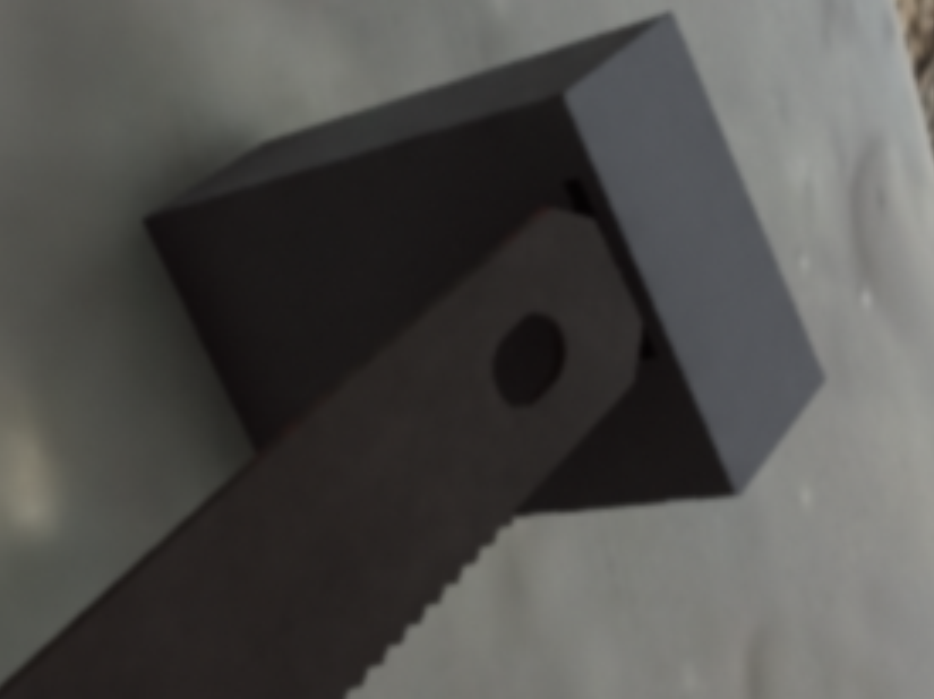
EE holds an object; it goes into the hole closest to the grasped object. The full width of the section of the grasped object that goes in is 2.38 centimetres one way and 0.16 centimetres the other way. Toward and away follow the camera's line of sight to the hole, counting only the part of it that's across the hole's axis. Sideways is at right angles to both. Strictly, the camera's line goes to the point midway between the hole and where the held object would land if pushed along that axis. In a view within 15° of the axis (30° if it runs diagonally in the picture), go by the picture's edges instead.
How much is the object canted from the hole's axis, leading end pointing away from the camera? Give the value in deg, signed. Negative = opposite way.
-13
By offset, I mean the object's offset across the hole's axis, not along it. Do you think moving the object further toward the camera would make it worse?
Yes
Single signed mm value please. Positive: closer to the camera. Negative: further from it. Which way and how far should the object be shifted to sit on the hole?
-11
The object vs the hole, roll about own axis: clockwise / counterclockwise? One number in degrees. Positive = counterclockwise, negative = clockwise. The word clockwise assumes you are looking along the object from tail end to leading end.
-4
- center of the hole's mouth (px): (610, 270)
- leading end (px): (613, 271)
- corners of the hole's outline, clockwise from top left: (562, 181), (579, 177), (657, 357), (640, 360)
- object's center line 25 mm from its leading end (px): (479, 404)
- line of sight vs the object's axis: 51°
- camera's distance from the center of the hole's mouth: 21.0 cm
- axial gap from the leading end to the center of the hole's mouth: 14 mm
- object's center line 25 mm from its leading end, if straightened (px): (501, 379)
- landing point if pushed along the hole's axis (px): (666, 220)
